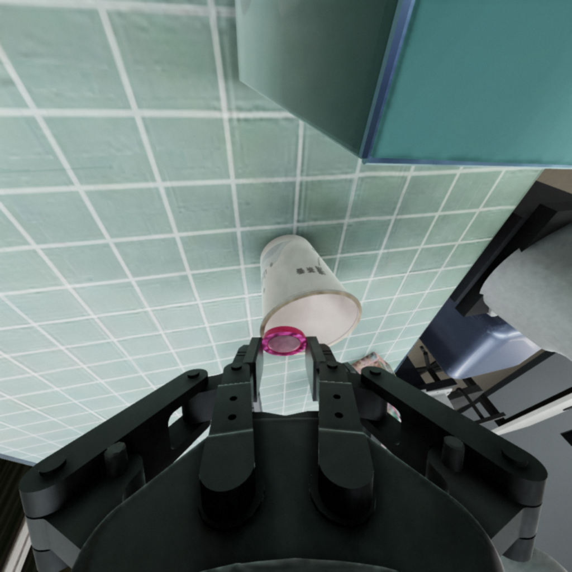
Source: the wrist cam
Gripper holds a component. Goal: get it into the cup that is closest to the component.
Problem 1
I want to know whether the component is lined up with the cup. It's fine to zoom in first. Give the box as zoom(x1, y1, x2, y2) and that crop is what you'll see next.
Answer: zoom(190, 230, 440, 480)
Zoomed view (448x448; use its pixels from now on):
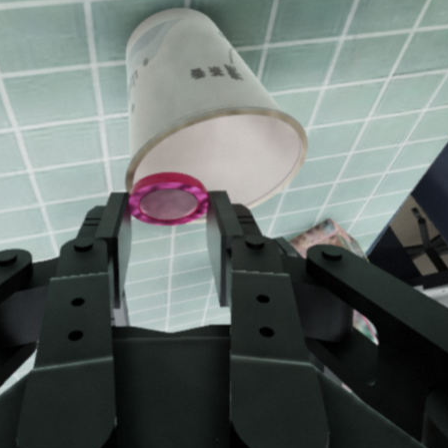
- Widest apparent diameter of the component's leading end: 76 px
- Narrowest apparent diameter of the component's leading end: 43 px
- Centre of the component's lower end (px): [168, 191]
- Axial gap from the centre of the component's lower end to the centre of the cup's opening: 5.5 mm
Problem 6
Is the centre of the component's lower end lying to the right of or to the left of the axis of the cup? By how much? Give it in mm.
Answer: Left, 20.7 mm
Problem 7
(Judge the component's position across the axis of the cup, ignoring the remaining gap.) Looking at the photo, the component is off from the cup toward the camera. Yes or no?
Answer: Yes
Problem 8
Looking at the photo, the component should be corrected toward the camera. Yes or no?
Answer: No
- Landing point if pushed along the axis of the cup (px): [165, 179]
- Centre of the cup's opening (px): [219, 173]
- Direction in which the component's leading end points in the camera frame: [-0.02, -0.70, 0.71]
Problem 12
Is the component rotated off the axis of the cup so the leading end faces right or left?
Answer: Right
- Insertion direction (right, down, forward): [-0.22, -0.68, 0.70]
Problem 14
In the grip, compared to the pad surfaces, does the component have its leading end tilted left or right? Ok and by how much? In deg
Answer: 0 deg
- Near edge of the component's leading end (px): [160, 169]
